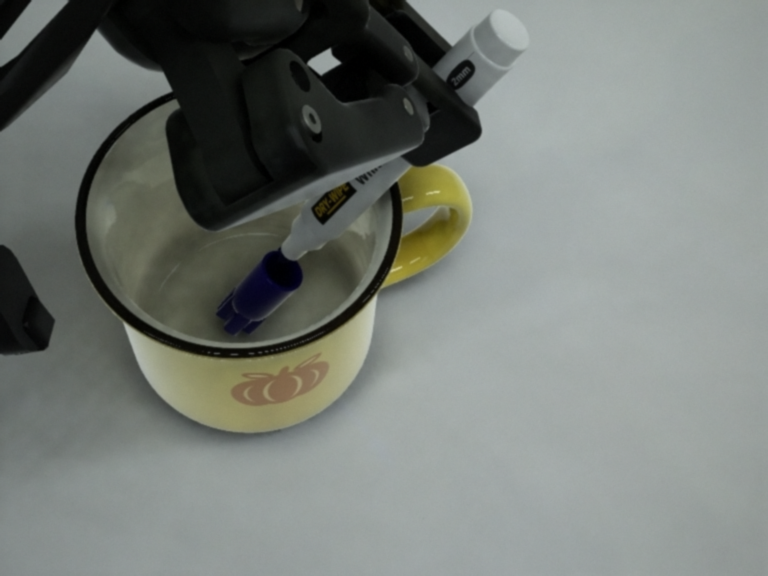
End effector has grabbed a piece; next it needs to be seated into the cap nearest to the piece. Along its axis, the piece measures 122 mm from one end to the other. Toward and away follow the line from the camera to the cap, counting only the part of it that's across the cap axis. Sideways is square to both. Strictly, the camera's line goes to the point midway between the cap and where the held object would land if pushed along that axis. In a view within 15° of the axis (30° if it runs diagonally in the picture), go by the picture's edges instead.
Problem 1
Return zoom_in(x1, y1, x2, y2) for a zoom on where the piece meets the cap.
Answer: zoom_in(230, 220, 330, 320)
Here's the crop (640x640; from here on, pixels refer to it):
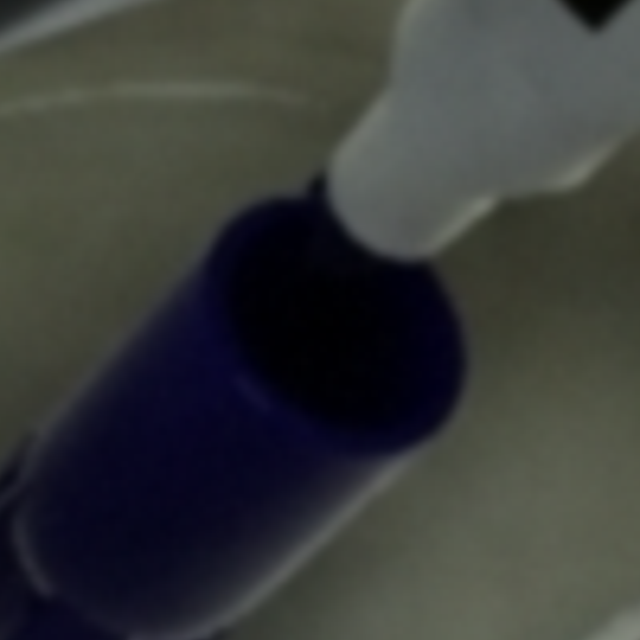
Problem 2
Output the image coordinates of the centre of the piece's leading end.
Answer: (321,266)
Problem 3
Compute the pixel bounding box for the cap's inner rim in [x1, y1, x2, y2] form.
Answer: [226, 213, 448, 433]
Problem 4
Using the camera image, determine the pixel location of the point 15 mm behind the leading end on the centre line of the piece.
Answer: (459,127)
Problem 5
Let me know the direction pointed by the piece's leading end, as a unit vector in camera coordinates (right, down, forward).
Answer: [-0.54, 0.45, 0.71]
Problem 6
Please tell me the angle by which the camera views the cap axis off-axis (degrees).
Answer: 41
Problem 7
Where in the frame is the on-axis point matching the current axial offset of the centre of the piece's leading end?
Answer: (366,293)
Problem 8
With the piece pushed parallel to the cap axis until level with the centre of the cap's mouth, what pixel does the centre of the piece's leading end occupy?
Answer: (293,295)
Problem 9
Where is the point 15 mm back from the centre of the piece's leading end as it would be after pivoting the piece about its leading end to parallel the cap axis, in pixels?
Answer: (459,126)
